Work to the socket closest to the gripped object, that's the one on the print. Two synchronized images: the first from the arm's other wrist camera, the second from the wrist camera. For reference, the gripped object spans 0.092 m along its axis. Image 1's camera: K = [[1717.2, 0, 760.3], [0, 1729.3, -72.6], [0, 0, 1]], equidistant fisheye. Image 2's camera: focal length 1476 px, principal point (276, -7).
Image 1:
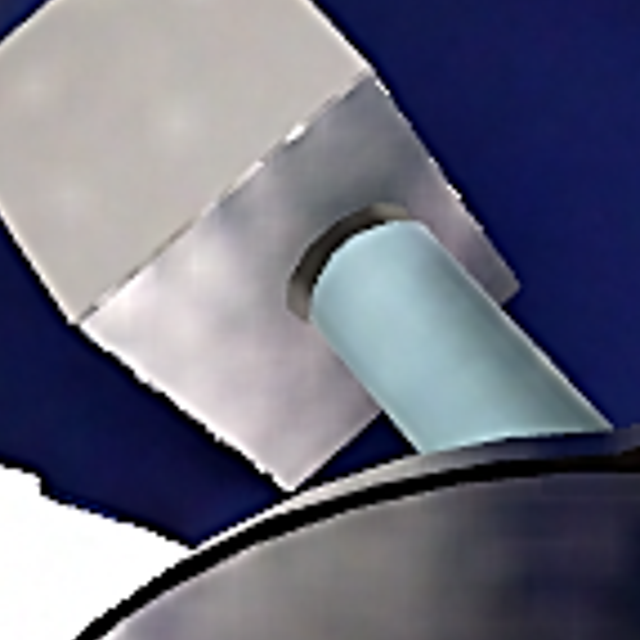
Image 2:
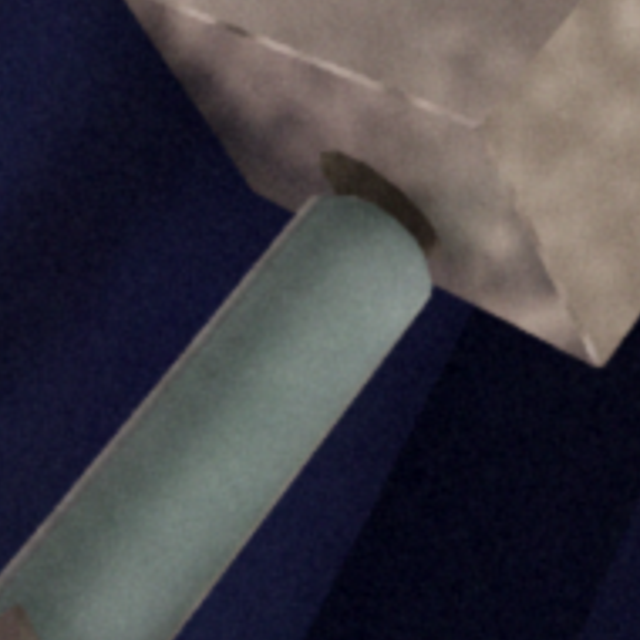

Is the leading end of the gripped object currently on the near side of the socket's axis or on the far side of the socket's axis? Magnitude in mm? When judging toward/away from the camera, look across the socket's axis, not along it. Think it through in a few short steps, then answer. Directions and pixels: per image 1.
Image 1: leading end at (361, 264), socket at (351, 264)
Image 2: leading end at (383, 230), socket at (379, 205)
Let g be the gap along the axis, d the offset away from image 1's camera, and s the offset to the right in image 1
s ≈ 0.8 mm
In image 1 it looks 0.8 mm out along the axis: 0.85 g + 0.53 d = 0.8
In image 2 it looks 2.2 mm across the axis (right is positive): -0.75 d + 0.66 s = 2.2
Solving: g = 2.3 mm, d = -2.2 mm
=> 2.2 mm to the near side
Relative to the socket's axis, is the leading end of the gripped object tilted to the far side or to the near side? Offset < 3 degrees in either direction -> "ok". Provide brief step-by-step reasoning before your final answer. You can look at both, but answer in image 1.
Leading end at (361, 264)
20 mm back along its center line: (458, 379)
If it were straight, that would be at (462, 379)
The difference has a component of 2.6 px to the near side
At about 4.11 px/mm, that's 2.6 / 4.11 = 0.6 mm
Its back end leans asin(0.6 / 20) = 2° that way, so its leading end points to the far side
=> ok
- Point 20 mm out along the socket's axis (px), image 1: (450, 377)
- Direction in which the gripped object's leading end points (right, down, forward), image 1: [-0.66, -0.53, 0.53]
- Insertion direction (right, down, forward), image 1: [-0.68, -0.54, 0.50]
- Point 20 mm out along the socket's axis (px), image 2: (272, 334)
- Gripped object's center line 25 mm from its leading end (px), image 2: (250, 397)
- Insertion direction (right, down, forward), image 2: [0.64, -0.68, 0.36]
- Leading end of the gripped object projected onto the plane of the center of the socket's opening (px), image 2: (395, 215)
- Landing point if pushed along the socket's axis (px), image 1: (350, 252)
